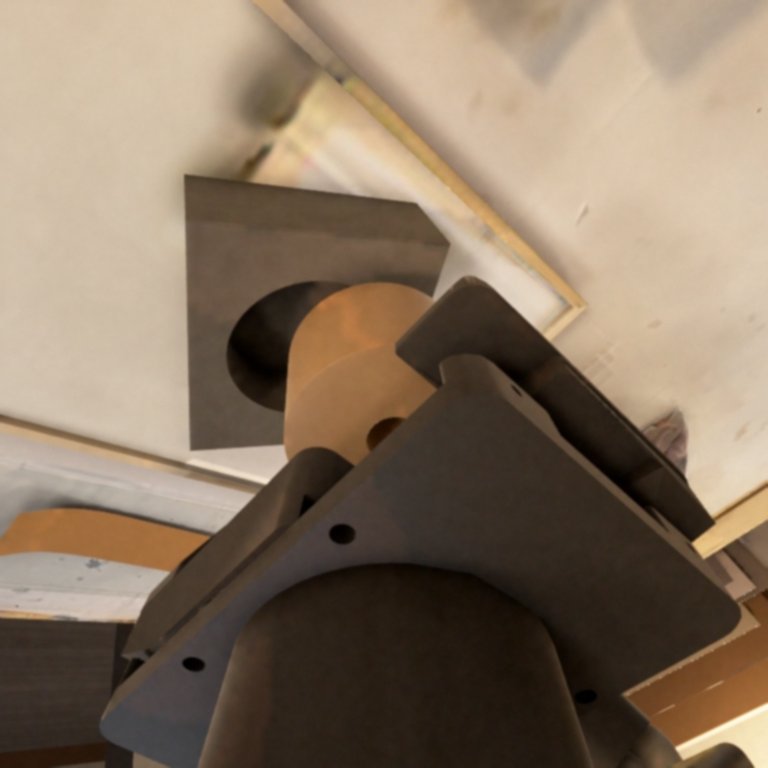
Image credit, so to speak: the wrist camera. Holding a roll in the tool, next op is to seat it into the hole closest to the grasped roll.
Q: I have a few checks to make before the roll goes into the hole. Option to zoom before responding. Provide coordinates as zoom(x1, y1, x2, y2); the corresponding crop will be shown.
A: zoom(180, 150, 630, 600)
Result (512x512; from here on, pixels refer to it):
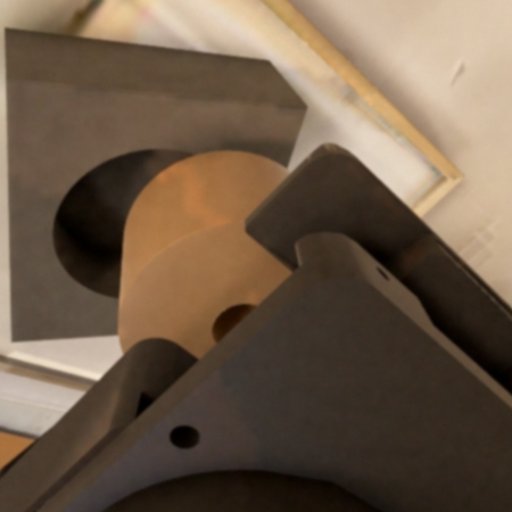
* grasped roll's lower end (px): (223, 242)
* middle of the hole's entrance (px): (151, 231)
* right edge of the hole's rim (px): (238, 199)
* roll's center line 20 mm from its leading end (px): (230, 274)
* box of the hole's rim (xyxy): [52, 149, 240, 299]
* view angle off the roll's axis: 31 degrees
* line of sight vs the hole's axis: 40 degrees
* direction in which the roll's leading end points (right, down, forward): [-0.13, -0.54, 0.83]
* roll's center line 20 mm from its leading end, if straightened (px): (240, 281)
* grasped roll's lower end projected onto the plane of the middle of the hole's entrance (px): (209, 212)
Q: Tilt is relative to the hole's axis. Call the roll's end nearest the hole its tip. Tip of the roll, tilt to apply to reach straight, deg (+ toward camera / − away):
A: 12°
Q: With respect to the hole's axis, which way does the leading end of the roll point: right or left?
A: right
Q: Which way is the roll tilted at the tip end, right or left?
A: Right
